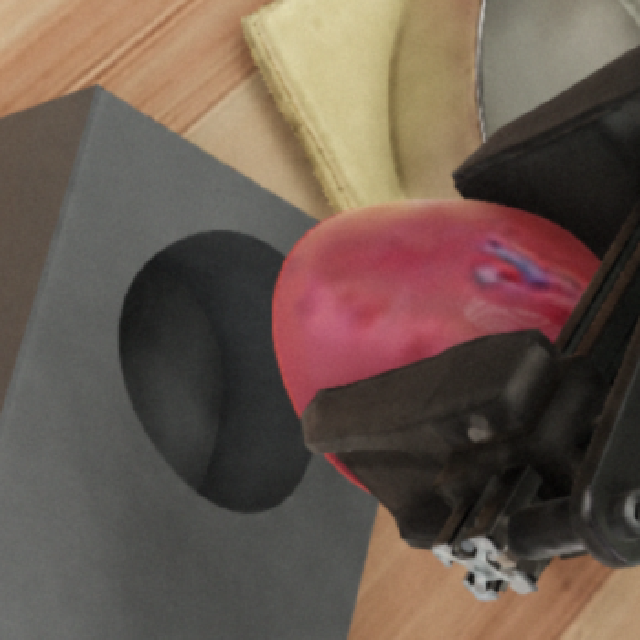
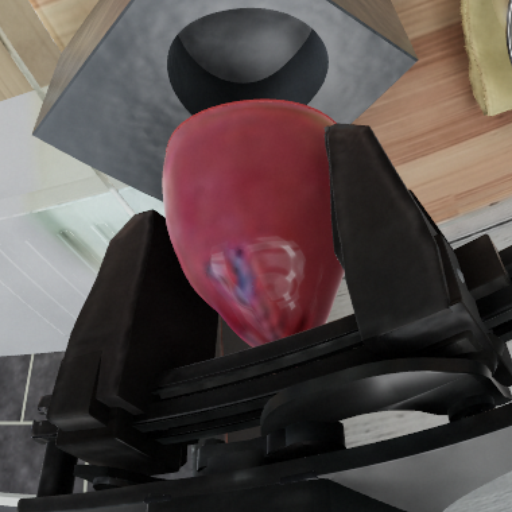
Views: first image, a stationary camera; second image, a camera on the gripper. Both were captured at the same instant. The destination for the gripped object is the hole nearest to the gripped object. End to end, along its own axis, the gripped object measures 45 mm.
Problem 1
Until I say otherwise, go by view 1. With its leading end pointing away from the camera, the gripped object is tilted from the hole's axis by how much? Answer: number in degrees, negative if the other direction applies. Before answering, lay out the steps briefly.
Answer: If it were straight, the gripped object would be seen about 44° from end-on
It's seen about 45° from end-on
Its back end leans 45 - 44 = 1° away from the camera, so its leading end points toward the camera
So: -1

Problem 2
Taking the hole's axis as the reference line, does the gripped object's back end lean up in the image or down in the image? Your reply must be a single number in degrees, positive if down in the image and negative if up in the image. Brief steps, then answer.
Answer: Leading end at (380, 352)
30 mm back along its center line: (532, 325)
If it were straight, that would be at (531, 320)
The difference has a component of 4.9 px down in the image
At about 7.33 px/mm, that's 4.9 / 7.33 = 0.7 mm
Its back end leans asin(0.7 / 30) = 1° that way, so its leading end points up in the image
So: +1

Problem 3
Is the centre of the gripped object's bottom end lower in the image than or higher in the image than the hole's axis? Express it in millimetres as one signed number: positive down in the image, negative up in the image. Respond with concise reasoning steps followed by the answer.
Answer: Leading end at (380, 352), hole at (230, 368)
Gap along the axis ≈ 31.7 mm
Pushed straight in, it lands at (239, 381)
Its miss has a component of 14.3 px down in the image
Scale that way ≈ 6.56 px/mm
Offset = 14.3 / 6.56 = 2.2 mm
So: +2.2
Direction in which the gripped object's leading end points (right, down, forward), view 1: [-0.64, 0.16, 0.75]
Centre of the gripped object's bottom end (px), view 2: (257, 169)
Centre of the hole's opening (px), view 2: (247, 76)
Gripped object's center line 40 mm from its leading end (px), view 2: (271, 325)
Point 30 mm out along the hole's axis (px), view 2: (252, 157)
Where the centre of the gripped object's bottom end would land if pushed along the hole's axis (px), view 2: (250, 83)
